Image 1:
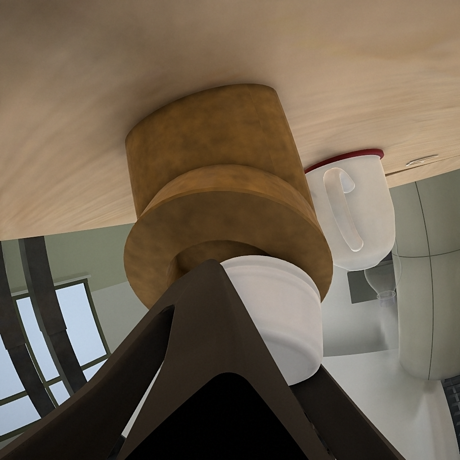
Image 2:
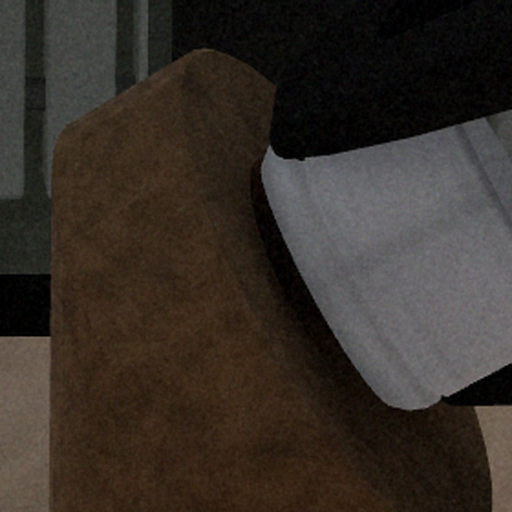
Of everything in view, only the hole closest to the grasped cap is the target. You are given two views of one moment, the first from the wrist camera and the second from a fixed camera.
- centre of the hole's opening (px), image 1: (225, 288)
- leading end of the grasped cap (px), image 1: (260, 295)
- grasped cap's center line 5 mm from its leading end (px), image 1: (258, 309)
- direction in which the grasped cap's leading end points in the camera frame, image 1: [0.21, -0.55, 0.81]
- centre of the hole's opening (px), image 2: (340, 297)
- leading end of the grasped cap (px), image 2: (328, 285)
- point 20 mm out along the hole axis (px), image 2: (497, 207)
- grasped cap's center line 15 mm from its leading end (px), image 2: (452, 217)
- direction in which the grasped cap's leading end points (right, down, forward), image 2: [-0.87, 0.46, 0.15]
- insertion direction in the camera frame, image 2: [-0.84, 0.46, 0.30]
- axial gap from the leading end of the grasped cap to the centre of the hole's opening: 2.3 mm
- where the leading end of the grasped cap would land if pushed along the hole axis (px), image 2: (309, 295)
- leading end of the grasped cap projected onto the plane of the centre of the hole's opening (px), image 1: (260, 289)
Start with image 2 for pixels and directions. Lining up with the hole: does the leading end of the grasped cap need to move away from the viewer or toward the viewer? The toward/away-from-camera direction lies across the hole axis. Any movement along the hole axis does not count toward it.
away
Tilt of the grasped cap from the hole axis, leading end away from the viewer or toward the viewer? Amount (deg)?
8° toward
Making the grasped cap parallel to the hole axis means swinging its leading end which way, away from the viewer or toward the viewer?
away
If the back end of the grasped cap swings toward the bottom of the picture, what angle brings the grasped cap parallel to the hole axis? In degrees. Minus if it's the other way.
-1
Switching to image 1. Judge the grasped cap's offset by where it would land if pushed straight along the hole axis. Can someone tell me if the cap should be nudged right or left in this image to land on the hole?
It should be nudged left.
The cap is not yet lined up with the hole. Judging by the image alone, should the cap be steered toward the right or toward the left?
Toward the left
